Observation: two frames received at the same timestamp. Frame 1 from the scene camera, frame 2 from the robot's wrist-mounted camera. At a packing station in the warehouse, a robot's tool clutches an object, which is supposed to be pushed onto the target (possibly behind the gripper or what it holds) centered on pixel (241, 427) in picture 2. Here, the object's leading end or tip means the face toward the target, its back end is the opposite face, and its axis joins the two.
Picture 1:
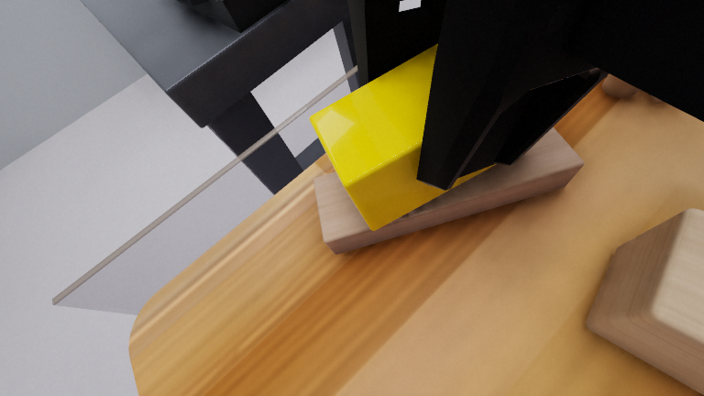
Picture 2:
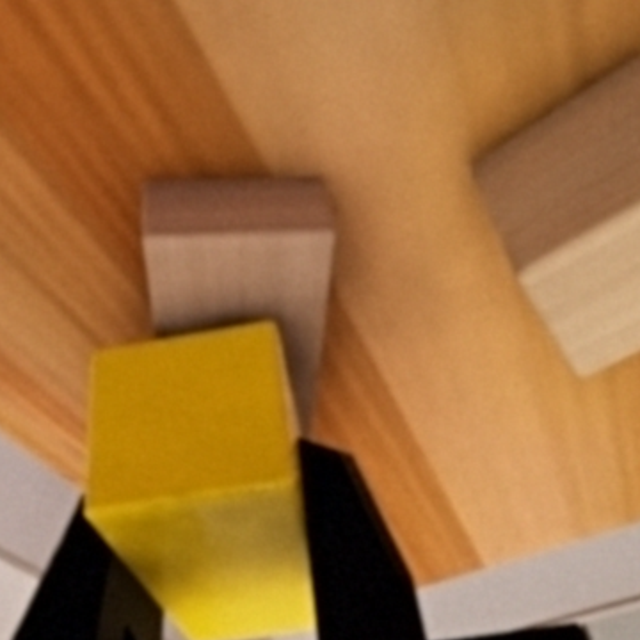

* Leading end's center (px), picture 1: [430, 158]
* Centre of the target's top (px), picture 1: [433, 171]
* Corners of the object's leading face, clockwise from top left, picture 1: [340, 171], [480, 93], [540, 141], [372, 233]
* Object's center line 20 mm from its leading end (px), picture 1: [427, 117]
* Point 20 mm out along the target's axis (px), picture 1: [435, 132]
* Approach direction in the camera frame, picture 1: [0.23, 0.48, 0.85]
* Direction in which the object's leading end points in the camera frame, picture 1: [0.30, 0.47, 0.83]
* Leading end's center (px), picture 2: [223, 439]
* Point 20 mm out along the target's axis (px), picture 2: [250, 513]
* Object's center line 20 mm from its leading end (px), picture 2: [229, 531]
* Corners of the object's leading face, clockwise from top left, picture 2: [89, 348], [274, 316], [315, 501], [188, 521]
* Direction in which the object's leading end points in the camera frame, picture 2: [-0.10, -0.86, 0.51]
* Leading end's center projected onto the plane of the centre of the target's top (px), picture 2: [222, 427]
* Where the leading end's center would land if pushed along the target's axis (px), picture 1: [430, 163]

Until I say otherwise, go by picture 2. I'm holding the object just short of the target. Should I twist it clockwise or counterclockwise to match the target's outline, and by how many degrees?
Clockwise, 11 degrees.

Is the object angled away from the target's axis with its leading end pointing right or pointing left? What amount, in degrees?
1 deg right

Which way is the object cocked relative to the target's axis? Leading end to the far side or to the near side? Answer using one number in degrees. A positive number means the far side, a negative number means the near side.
-4

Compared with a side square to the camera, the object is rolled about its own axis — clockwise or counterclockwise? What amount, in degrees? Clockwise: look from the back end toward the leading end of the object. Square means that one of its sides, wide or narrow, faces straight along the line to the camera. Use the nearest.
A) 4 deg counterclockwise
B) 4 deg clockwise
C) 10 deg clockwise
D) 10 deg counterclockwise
D

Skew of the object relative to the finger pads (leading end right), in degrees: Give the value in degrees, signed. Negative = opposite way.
0
